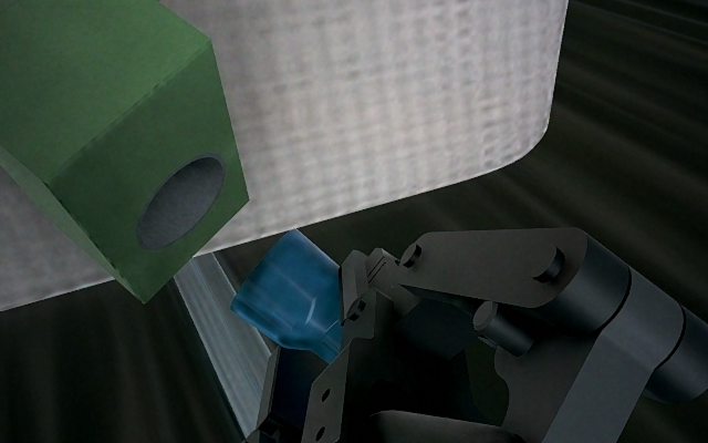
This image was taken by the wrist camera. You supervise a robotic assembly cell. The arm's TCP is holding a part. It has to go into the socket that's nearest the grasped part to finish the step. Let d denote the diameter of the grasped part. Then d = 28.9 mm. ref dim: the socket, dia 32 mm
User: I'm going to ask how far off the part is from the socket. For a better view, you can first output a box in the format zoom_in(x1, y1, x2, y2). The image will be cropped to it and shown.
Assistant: zoom_in(30, 50, 400, 420)
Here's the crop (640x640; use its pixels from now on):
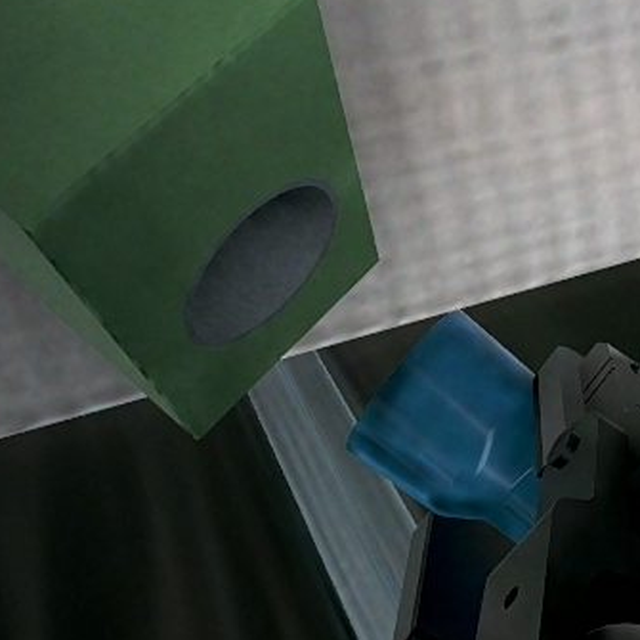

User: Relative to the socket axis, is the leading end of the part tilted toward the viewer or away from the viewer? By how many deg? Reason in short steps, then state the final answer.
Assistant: If it were straight, the part would be seen about 72° from end-on
It's seen about 83° from end-on
Its back end leans 83 - 72 = 11° away from the viewer, so its leading end points toward the viewer
Answer: toward, 11°
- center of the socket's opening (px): (265, 264)
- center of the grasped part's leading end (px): (403, 378)
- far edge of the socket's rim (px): (296, 289)
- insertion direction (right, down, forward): [-0.77, -0.59, 0.24]
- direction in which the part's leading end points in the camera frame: [-0.79, -0.61, 0.07]
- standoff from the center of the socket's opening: 31.7 mm
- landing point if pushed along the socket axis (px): (265, 265)
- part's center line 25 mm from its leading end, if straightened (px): (520, 474)
